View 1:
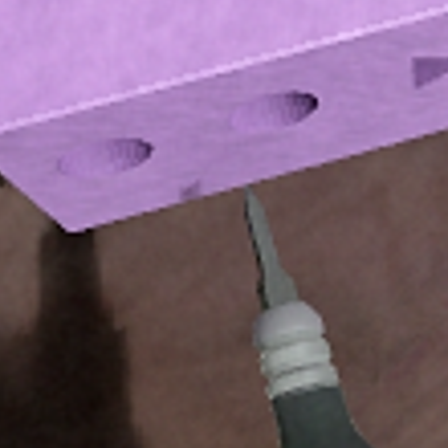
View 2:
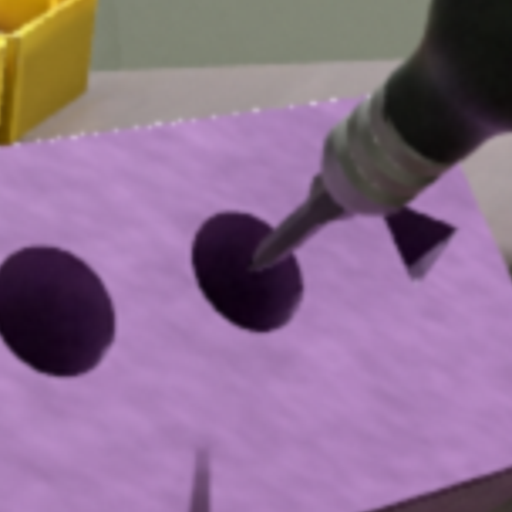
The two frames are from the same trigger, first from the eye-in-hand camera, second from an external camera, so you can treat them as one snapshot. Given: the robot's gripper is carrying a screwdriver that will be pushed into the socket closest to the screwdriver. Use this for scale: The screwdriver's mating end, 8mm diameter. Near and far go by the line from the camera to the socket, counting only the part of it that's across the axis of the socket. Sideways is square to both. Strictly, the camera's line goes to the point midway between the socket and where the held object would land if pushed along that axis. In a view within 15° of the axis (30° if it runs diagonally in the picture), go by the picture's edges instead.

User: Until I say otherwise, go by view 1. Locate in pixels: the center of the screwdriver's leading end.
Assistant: (246, 185)
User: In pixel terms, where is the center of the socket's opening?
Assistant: (272, 113)
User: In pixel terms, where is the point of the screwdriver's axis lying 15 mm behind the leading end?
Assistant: (282, 311)
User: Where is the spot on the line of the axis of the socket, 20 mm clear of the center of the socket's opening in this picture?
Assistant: (322, 281)
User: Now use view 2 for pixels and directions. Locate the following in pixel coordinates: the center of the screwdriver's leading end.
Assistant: (250, 269)
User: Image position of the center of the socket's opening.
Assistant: (247, 270)
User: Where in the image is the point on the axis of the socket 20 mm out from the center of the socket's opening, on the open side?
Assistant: (383, 155)
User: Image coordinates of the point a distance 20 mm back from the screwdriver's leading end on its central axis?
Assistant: (392, 146)
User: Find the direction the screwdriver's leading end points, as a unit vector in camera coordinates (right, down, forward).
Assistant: [-0.55, 0.57, 0.61]
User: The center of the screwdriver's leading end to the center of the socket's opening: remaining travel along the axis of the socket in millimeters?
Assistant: 6.6 mm
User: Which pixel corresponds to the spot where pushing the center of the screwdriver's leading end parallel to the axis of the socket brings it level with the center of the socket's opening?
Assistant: (207, 305)
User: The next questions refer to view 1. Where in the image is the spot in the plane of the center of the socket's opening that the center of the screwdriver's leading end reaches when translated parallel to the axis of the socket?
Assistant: (230, 131)
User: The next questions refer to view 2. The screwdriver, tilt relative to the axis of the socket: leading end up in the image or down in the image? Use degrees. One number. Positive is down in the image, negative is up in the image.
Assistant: 0
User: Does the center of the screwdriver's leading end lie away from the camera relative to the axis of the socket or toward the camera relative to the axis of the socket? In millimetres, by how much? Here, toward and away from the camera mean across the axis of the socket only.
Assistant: 5.6 mm toward
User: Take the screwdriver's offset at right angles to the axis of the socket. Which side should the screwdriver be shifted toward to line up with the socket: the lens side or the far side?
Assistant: the far side
